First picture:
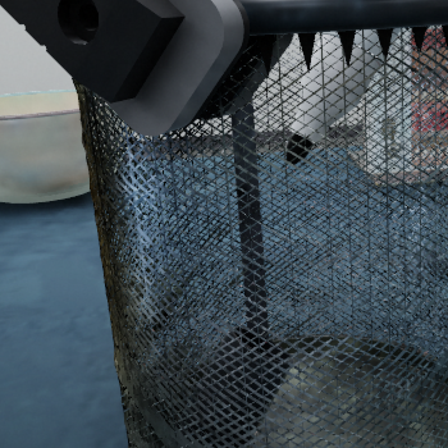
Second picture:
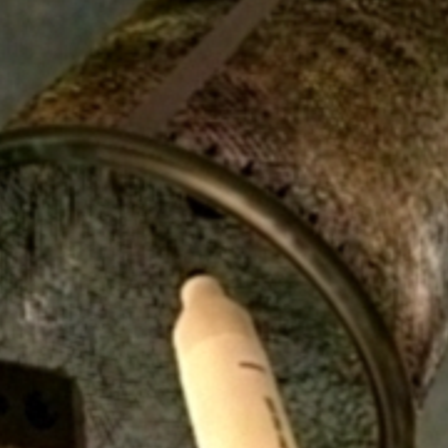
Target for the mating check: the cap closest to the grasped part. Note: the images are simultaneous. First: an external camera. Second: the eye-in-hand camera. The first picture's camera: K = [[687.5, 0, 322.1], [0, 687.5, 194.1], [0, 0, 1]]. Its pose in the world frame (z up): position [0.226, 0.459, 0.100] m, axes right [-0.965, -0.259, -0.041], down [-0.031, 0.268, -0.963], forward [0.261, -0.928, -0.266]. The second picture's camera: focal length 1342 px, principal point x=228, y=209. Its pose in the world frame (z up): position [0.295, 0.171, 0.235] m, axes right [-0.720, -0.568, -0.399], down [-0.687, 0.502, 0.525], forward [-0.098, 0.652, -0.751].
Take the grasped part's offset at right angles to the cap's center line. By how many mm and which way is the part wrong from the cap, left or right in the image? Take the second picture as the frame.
8.2 mm left

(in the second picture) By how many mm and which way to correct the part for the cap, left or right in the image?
8.2 mm right

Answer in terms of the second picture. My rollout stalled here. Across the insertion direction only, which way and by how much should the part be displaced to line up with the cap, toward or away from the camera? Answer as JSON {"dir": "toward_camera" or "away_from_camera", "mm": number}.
{"dir": "away_from_camera", "mm": 9.6}

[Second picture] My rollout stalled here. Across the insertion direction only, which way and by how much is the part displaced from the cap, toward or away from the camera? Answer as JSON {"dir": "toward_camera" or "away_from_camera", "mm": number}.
{"dir": "toward_camera", "mm": 9.6}
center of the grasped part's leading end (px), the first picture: x=289, y=164
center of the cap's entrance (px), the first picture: x=262, y=344
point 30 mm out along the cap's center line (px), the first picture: x=333, y=212
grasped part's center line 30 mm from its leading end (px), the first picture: x=359, y=34
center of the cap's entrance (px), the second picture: x=218, y=192
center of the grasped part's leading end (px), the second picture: x=194, y=270
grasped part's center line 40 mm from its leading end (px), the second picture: x=241, y=426
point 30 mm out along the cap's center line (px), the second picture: x=247, y=284
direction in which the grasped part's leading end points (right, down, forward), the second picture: [-0.19, -0.54, 0.82]
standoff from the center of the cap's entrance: 34.2 mm
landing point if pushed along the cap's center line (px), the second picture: x=166, y=165
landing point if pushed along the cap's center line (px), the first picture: x=209, y=313
